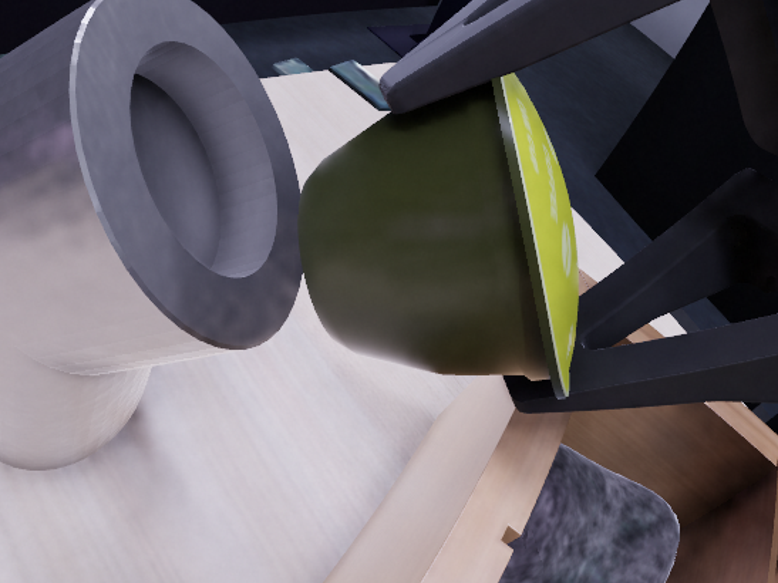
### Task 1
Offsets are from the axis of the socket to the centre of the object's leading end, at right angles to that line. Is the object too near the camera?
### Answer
Yes

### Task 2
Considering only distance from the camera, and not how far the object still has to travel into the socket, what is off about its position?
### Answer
It is too close to the camera

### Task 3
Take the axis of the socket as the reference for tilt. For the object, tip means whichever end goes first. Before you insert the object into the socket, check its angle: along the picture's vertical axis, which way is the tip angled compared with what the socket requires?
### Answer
Up

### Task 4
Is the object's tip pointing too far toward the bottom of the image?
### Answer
No

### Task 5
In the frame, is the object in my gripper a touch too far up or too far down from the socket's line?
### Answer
down

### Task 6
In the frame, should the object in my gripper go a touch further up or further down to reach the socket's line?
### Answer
up
